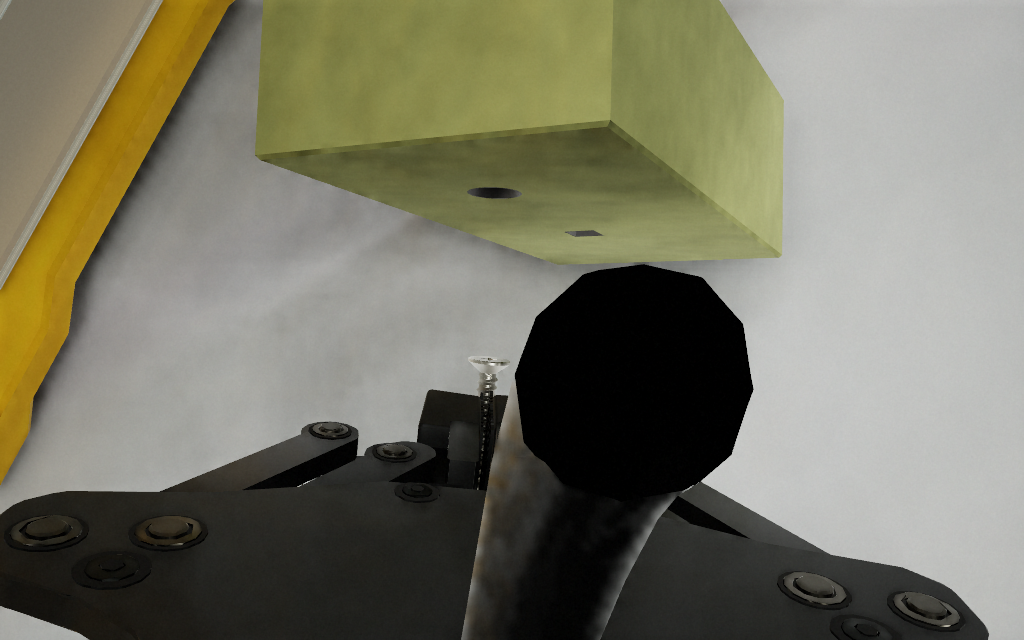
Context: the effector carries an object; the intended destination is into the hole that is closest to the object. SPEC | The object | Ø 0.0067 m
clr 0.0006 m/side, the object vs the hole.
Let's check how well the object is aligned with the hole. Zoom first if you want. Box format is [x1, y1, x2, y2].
[380, 140, 700, 460]
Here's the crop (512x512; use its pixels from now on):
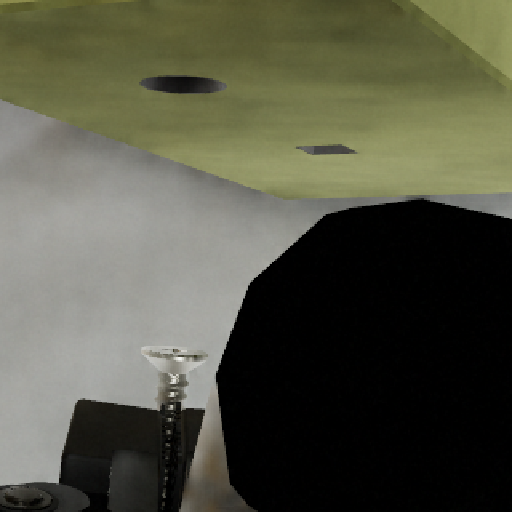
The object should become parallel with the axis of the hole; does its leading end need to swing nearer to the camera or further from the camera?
Further
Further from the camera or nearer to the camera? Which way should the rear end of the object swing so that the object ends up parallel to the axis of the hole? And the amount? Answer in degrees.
Nearer, 9.7 deg
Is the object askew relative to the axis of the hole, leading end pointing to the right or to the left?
Right
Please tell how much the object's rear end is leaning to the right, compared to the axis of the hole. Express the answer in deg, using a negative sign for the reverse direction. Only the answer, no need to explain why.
-3.7
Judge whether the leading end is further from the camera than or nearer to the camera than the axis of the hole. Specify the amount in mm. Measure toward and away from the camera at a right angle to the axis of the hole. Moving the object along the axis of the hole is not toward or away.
Further, 2 mm
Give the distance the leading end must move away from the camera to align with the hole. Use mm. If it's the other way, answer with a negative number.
-2
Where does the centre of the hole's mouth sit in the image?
(183, 85)
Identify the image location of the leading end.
(175, 350)
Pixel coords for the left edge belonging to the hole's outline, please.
(142, 83)
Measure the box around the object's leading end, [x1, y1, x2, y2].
[141, 345, 209, 356]
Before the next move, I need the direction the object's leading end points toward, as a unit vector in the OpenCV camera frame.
[0.10, -0.99, -0.09]
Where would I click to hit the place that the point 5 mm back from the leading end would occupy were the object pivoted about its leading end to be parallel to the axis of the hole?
(173, 401)
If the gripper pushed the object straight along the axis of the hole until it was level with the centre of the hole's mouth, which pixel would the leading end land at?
(184, 89)
